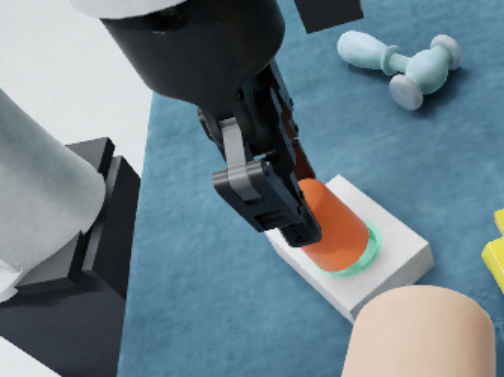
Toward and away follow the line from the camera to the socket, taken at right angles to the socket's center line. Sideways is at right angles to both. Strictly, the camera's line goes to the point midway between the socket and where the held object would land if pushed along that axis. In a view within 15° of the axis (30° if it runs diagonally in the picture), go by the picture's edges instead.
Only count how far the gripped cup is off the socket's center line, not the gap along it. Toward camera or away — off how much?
10.4 mm toward the camera.

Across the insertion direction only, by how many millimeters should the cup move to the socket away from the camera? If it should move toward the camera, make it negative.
+10.4 mm

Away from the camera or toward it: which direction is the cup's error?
Toward the camera.

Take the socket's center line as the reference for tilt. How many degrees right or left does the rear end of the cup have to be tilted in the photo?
14° right.

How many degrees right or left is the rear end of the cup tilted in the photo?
14° left.

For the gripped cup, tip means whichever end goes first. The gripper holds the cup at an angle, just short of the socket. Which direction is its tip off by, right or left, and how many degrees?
Right, 14 degrees
